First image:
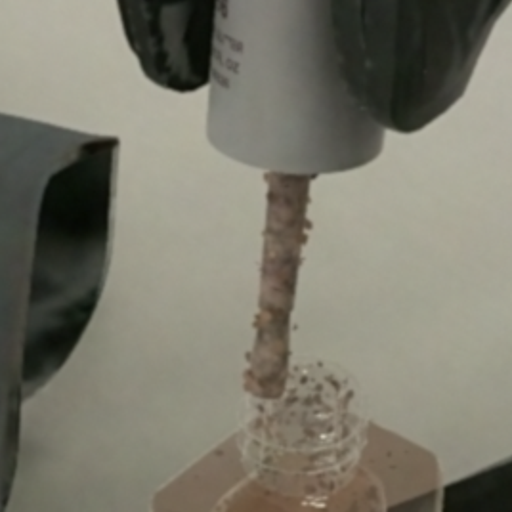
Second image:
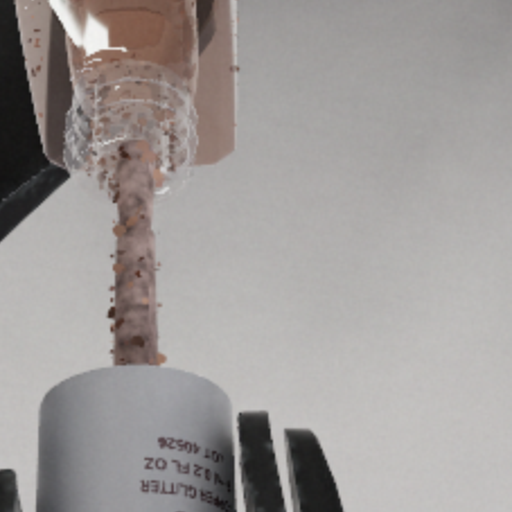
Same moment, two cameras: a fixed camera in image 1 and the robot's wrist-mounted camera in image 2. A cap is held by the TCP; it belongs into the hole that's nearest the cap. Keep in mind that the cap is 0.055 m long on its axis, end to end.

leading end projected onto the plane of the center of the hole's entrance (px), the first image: [262, 405]
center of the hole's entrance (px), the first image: [305, 384]
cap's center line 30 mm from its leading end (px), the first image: [296, 83]
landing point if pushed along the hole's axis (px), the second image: [136, 134]
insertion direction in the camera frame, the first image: [0.04, 0.84, 0.54]
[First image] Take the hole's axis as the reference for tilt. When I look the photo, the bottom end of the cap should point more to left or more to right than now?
right
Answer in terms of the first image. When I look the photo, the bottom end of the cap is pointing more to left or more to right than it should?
left
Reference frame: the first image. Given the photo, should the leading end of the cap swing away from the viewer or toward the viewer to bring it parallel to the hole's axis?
away
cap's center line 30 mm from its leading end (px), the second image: [137, 467]
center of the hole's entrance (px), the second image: [130, 174]
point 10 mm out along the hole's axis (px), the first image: [311, 290]
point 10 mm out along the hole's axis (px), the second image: [131, 266]
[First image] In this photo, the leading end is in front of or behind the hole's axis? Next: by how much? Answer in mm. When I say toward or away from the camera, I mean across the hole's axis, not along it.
in front, 4.0 mm
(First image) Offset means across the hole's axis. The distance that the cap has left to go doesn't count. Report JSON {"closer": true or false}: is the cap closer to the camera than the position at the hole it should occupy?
{"closer": true}
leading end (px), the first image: [263, 396]
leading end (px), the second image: [136, 143]
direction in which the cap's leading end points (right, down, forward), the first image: [-0.02, 0.86, 0.51]
